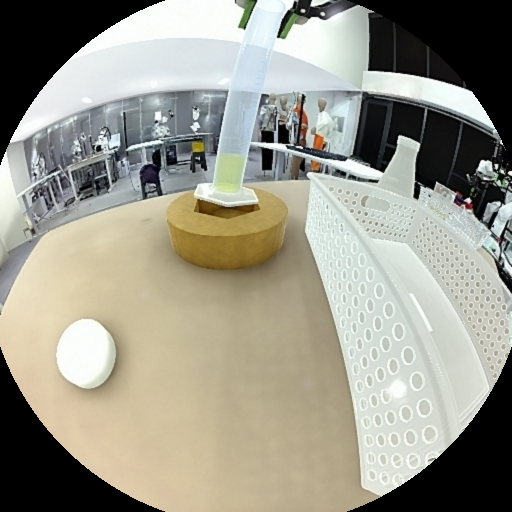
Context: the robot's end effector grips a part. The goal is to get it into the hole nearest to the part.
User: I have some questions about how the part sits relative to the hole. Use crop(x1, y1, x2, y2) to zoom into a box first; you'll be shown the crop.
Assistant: crop(90, 0, 340, 250)
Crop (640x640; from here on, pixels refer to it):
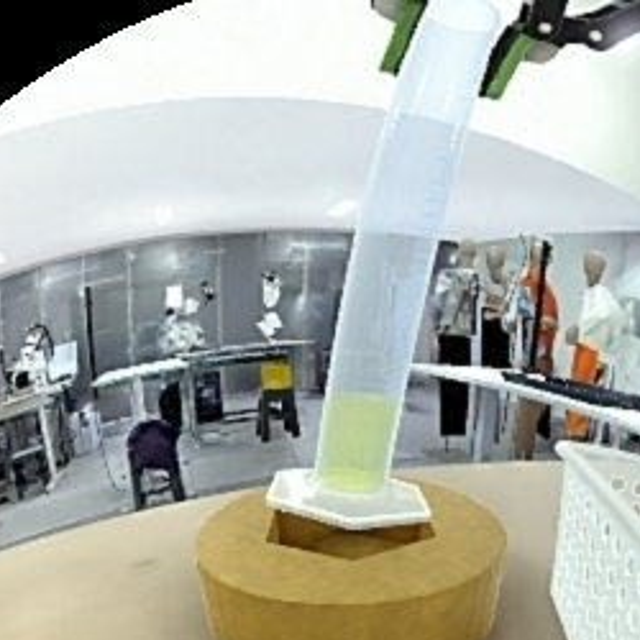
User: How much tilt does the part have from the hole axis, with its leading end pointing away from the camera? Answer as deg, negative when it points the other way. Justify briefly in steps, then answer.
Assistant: If it were straight, the part would be seen about 70° from end-on
It's seen about 72° from end-on
Its tail end leans 72 - 70 = 2° away from the camera, so its leading end points toward the camera
Answer: -2
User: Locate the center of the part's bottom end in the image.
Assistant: (347, 497)
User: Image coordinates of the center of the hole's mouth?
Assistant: (350, 519)
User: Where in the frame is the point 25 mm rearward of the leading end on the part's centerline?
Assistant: (356, 442)
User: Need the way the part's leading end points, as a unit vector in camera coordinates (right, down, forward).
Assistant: [-0.20, 0.80, 0.57]
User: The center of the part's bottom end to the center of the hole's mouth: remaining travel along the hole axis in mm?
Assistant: 8.2 mm
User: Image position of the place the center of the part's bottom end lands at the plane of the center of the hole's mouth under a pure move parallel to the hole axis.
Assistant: (347, 514)
